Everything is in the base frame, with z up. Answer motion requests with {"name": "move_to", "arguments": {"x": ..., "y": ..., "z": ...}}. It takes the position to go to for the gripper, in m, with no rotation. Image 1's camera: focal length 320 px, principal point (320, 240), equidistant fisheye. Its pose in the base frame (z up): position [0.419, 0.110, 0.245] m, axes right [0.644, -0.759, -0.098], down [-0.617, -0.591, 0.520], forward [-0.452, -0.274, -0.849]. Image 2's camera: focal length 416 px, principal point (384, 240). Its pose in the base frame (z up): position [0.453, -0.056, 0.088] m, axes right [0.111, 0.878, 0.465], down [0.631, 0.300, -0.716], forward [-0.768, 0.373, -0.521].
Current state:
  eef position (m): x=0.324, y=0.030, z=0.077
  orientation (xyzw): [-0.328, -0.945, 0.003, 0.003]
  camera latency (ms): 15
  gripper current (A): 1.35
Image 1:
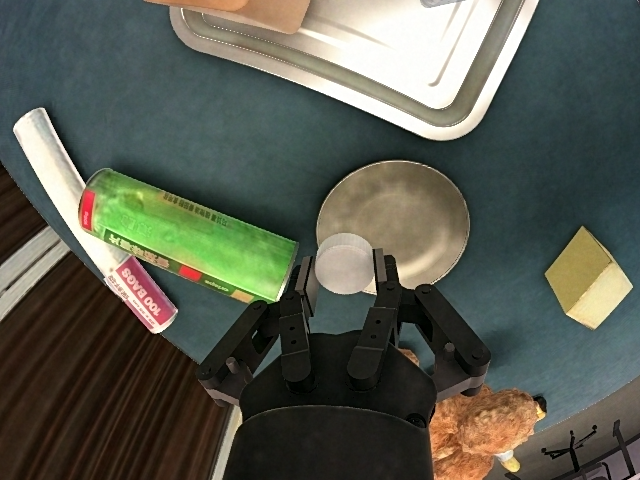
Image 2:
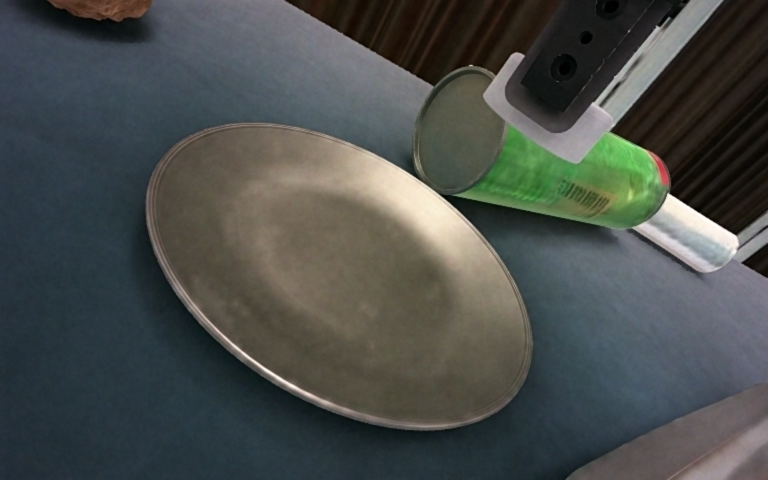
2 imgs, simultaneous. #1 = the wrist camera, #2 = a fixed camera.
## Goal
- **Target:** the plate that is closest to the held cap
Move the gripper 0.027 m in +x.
{"name": "move_to", "arguments": {"x": 0.351, "y": 0.030, "z": 0.077}}
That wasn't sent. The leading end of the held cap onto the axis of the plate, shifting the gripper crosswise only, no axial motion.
{"name": "move_to", "arguments": {"x": 0.342, "y": -0.008, "z": 0.077}}
